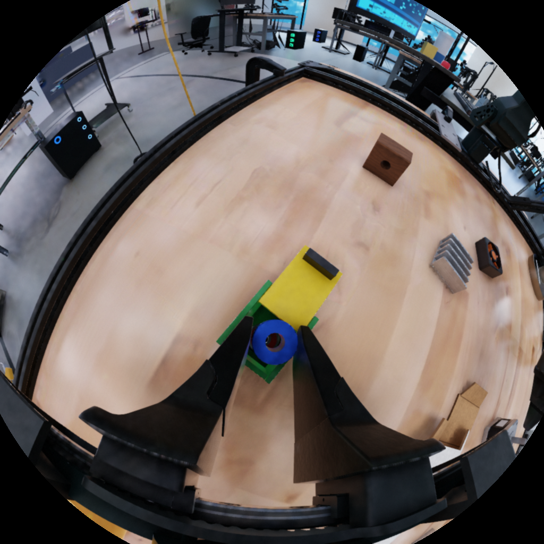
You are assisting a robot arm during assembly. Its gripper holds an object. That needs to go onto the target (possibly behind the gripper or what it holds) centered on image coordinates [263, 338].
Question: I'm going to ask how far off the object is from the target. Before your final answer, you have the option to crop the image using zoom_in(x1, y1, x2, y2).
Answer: zoom_in(220, 300, 320, 400)
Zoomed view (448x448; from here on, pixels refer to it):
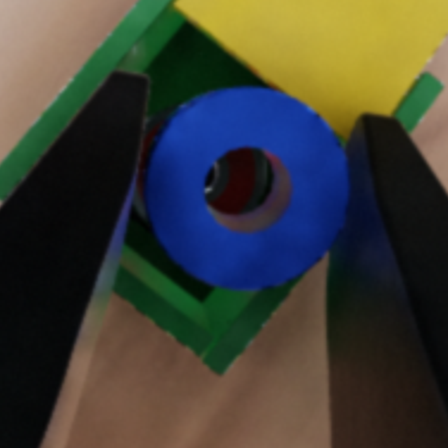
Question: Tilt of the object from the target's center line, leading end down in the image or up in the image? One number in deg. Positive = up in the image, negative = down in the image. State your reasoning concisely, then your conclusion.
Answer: Leading end at (235, 177)
10 mm back along its center line: (244, 186)
If it were straight, that would be at (243, 177)
The difference has a component of 9.0 px down in the image
At about 9.9 px/mm, that's 9.0 / 9.9 = 0.9 mm
Its tail end leans asin(0.9 / 10) = 5° that way, so its leading end points up in the image
Final answer: 5
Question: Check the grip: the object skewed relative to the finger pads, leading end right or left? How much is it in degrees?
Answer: Right, 1°
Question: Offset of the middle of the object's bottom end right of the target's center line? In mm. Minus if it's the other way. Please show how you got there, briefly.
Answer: Leading end at (235, 177), target at (195, 171)
Gap along the axis ≈ 21.1 mm
Pushed straight on, it lands at (221, 178)
Its miss has a component of 26.2 px right
Scale that way ≈ 7.6 px/mm
Offset = 26.2 / 7.6 = 3.4 mm
Final answer: 3.4
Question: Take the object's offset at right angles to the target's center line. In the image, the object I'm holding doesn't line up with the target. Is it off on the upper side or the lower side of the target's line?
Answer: lower
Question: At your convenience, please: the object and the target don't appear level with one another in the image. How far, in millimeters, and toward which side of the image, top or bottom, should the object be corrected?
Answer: Toward the top, 0.8 mm
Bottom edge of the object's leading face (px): (234, 266)
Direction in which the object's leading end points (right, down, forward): [-0.09, 0.23, 0.97]
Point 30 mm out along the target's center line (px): (208, 169)
